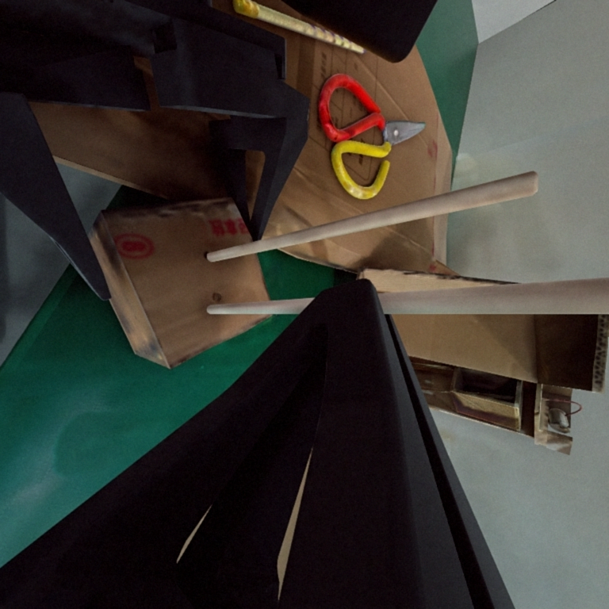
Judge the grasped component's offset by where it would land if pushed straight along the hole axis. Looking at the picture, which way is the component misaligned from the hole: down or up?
Down

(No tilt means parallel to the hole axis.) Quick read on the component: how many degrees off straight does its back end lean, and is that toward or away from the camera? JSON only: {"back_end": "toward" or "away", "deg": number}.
{"back_end": "toward", "deg": 5}

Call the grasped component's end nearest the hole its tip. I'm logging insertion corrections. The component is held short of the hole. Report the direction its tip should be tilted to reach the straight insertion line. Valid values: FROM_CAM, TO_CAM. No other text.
TO_CAM

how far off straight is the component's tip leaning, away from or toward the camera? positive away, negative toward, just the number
+5°

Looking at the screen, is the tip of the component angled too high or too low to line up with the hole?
Too low

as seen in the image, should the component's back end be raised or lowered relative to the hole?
it should be lowered.

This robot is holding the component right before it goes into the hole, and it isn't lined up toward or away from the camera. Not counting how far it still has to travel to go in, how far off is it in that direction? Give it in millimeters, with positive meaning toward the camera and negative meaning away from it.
+5.5 mm
